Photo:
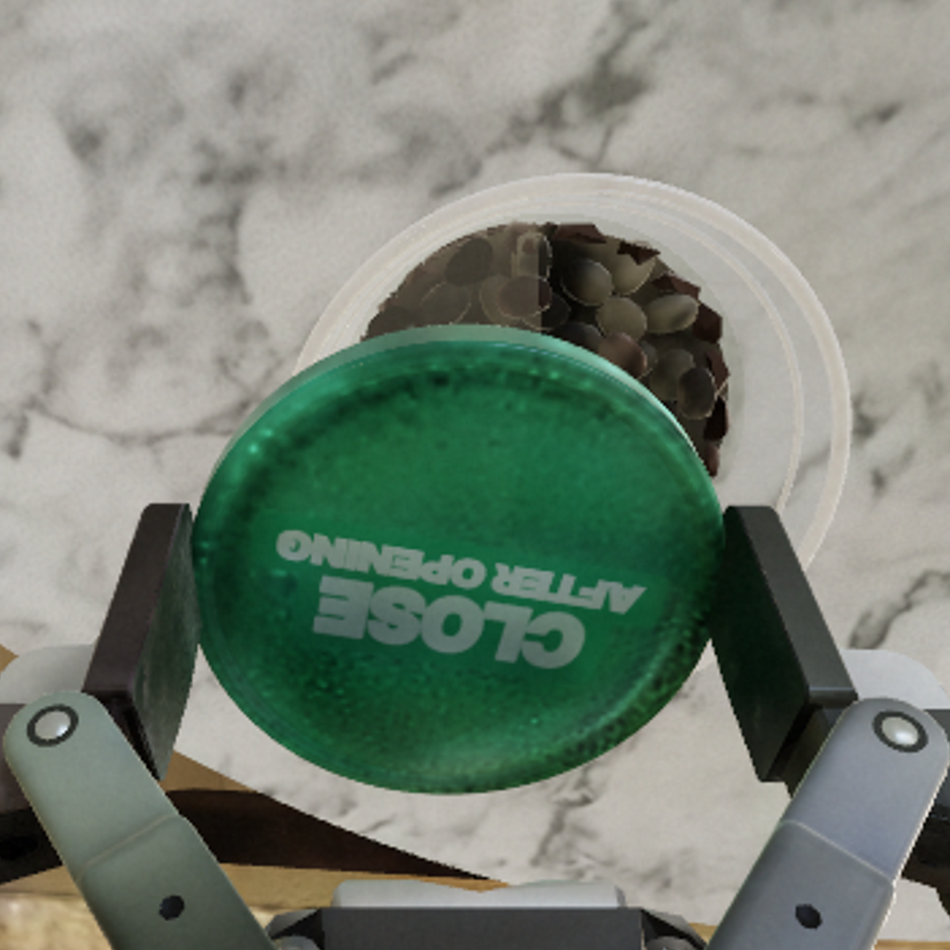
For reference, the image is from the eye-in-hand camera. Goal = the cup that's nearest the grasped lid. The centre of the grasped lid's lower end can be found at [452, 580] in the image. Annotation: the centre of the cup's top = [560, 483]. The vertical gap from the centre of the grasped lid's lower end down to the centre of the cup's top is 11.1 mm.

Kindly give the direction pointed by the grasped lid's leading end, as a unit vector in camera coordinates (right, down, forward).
[0.01, -0.53, 0.85]
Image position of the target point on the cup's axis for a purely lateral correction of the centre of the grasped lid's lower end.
[570, 508]
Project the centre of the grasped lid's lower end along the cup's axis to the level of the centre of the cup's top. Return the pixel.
[449, 552]
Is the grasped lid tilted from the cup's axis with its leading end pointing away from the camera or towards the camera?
Towards
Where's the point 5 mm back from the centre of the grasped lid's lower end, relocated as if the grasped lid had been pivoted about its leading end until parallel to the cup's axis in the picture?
[453, 595]
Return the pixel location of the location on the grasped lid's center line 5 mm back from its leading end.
[453, 597]
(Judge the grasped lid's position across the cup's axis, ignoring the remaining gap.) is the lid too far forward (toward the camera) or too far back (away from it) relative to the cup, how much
too far back, 8.0 mm
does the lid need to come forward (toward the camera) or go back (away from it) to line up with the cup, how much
forward, 8.0 mm
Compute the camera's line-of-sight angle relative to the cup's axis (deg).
23.0
